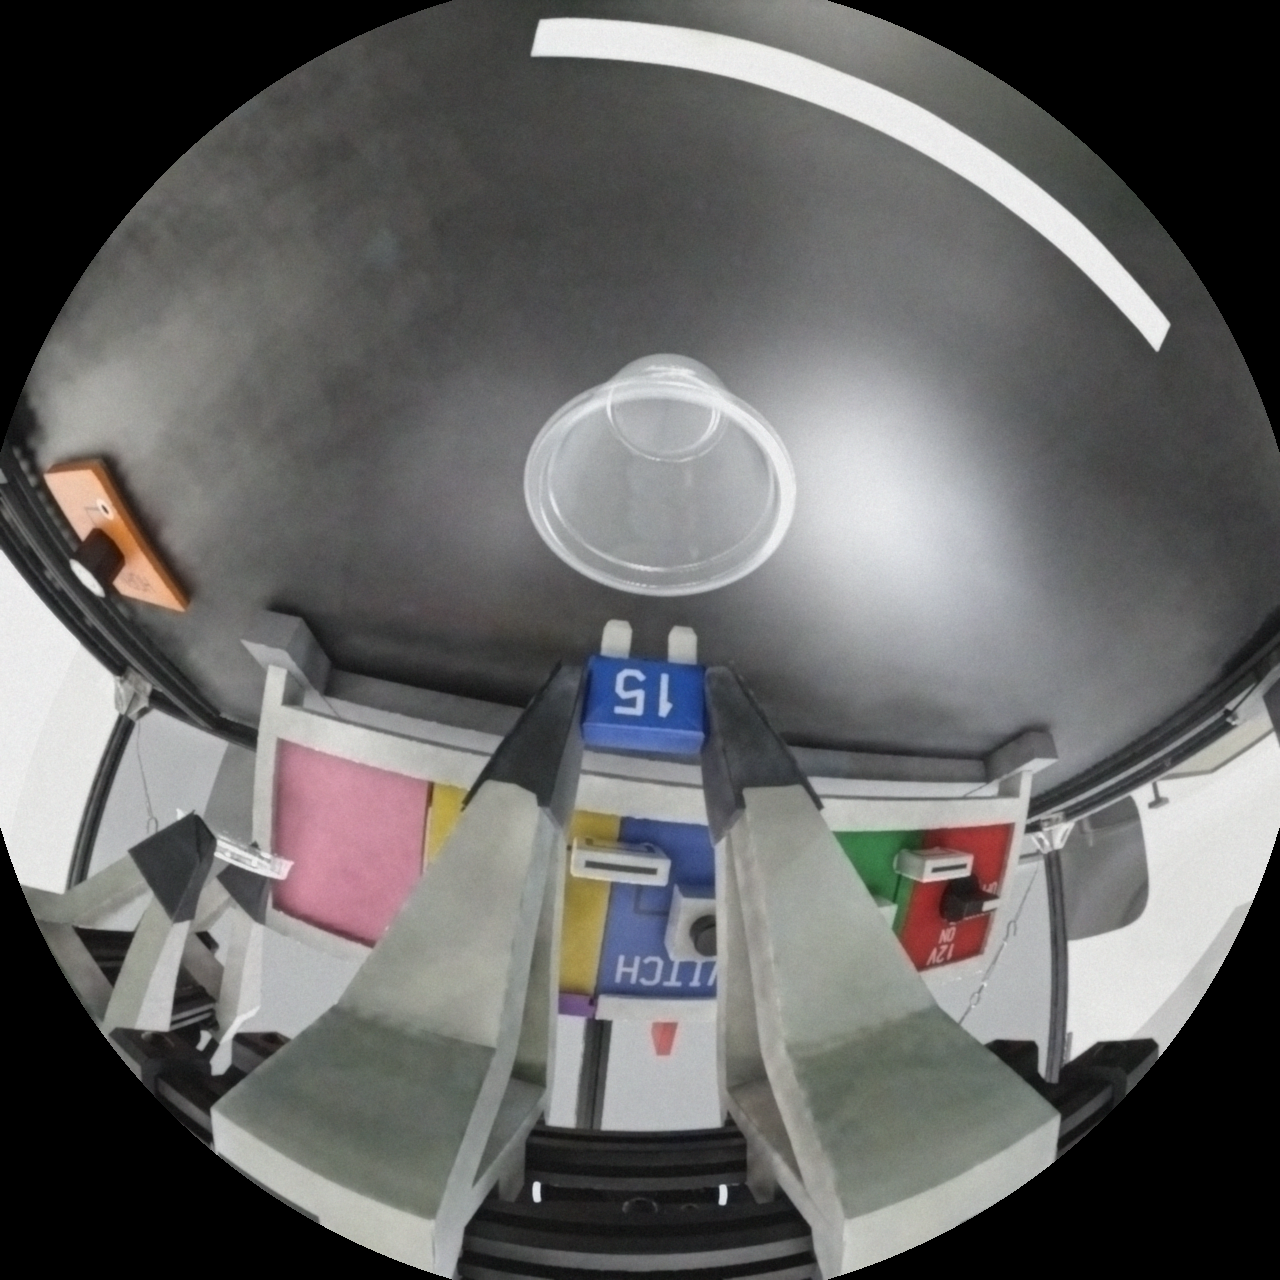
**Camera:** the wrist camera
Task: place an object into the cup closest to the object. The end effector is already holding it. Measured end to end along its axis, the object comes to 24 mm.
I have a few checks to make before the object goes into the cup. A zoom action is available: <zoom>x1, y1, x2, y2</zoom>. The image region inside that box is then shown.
<zoom>290, 320, 850, 880</zoom>
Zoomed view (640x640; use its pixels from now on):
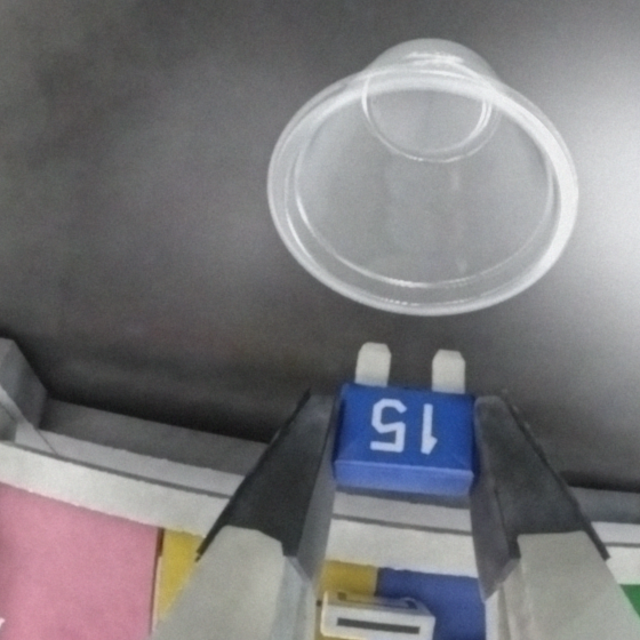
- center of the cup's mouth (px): [421, 214]
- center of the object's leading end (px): [412, 347]
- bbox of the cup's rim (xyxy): [287, 91, 556, 305]
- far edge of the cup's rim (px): [413, 304]
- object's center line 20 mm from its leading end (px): [404, 458]
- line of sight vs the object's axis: 52.6°
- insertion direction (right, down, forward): [0.08, -0.81, 0.58]
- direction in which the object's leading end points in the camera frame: [0.08, -0.81, 0.58]
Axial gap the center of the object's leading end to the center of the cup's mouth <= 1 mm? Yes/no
no
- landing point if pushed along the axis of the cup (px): [414, 323]
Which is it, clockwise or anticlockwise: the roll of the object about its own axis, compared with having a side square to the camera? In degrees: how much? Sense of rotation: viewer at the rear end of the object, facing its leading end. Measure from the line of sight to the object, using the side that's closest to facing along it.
clockwise, 2.2°
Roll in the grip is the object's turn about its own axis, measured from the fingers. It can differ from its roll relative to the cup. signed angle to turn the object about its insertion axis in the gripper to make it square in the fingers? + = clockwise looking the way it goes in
-2.7°
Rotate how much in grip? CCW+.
+2.7°
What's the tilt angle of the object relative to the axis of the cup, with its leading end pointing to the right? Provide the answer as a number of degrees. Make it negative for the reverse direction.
-0.5
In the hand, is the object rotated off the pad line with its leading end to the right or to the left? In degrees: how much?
right, 3.4°
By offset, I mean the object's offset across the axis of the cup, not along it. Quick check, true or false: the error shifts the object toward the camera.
False
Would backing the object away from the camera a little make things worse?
Yes
